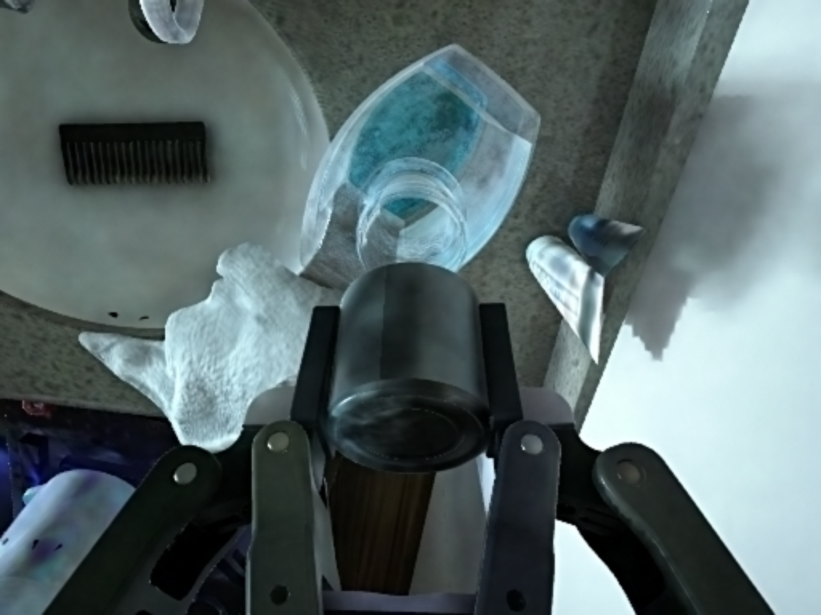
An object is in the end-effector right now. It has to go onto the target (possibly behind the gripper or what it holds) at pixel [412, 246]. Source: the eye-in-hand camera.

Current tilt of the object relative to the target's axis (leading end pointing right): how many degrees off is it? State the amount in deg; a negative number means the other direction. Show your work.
Leading end at (411, 314)
30 mm back along its center line: (409, 396)
If it were straight, that would be at (410, 368)
The difference has a component of 0.4 px left
At about 3.93 px/mm, that's 0.4 / 3.93 = 0.1 mm
Its back end leans asin(0.1 / 30) = 0° that way
Final answer: 0
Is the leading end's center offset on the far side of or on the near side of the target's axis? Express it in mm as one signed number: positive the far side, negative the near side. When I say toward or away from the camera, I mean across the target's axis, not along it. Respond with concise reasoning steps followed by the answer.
Leading end at (411, 314), target at (412, 246)
Gap along the axis ≈ 14.0 mm
Pushed straight on, it lands at (411, 295)
Its miss has a component of 49.3 px to the far side
Scale that way ≈ 2.87 px/mm
Offset = 49.3 / 2.87 = 17.2 mm
Final answer: 17.2
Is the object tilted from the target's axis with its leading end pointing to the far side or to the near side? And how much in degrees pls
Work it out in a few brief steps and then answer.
If it were straight, the object would be seen about 27° from end-on
It's seen about 46° from end-on
Its back end leans 46 - 27 = 19° to the far side, so its leading end points to the near side
Final answer: 19° to the near side
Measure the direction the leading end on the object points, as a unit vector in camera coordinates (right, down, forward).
[0.01, -0.70, 0.71]
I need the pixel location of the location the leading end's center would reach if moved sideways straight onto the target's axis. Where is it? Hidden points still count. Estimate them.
(411, 261)
